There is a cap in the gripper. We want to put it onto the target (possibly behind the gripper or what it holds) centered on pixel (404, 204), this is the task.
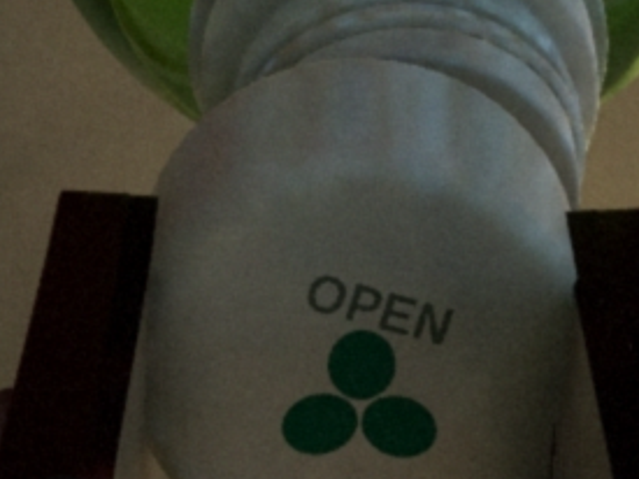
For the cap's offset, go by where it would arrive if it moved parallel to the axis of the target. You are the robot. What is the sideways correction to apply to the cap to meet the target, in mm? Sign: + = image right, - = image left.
+3.4 mm
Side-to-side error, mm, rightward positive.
-3.4 mm
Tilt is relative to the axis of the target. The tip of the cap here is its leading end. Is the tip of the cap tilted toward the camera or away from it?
away
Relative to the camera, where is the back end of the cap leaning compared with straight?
Toward the camera
